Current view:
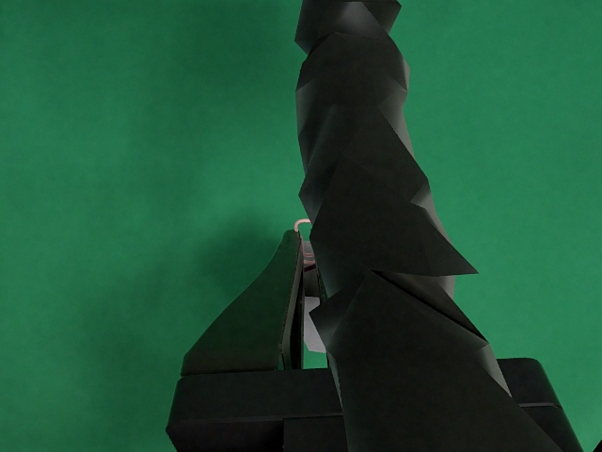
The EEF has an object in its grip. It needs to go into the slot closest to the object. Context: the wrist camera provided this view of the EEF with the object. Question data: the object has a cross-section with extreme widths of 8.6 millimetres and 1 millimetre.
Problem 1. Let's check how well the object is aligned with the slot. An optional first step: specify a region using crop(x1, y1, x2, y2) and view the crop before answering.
crop(260, 190, 360, 290)
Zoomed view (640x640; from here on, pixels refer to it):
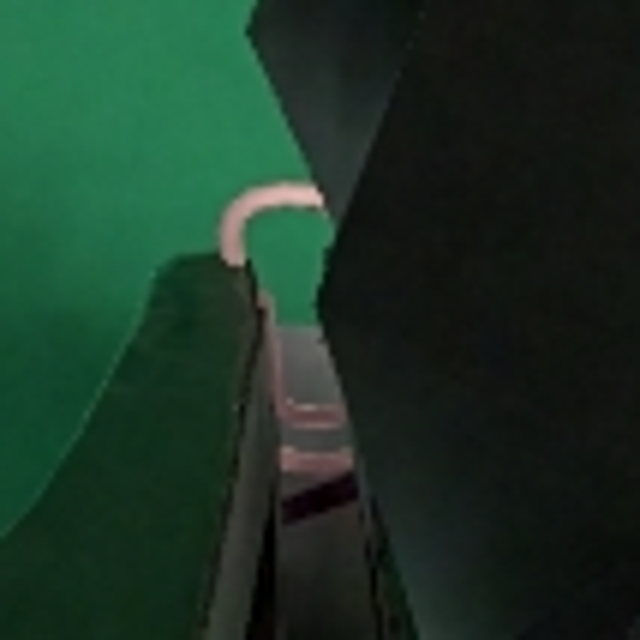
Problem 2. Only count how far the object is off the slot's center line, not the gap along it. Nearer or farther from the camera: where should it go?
nearer
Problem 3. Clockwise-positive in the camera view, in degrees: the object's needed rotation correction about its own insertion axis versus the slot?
-14°
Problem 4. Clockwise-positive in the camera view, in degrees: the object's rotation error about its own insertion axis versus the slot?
14°
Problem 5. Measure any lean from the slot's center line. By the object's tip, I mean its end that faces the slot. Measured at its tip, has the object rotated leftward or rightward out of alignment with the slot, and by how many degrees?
Leftward, 8°
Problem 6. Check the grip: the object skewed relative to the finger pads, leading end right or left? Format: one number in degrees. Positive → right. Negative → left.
0
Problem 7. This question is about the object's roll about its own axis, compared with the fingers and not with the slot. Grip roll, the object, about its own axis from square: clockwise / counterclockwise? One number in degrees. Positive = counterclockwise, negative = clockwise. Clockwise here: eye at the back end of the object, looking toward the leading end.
-1
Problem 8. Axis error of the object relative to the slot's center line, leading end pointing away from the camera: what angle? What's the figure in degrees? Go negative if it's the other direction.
+16
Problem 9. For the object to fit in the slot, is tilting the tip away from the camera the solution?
No
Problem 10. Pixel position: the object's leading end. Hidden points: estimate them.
(325, 469)
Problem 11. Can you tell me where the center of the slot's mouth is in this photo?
(332, 494)
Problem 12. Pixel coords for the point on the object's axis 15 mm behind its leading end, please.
(310, 329)
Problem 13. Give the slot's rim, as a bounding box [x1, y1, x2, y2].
[256, 457, 409, 531]
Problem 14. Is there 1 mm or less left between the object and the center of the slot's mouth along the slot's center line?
Yes
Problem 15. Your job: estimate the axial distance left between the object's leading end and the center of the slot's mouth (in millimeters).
0.6
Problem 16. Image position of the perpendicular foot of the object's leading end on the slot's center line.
(330, 487)
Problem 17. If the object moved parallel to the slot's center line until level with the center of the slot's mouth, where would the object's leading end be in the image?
(327, 476)
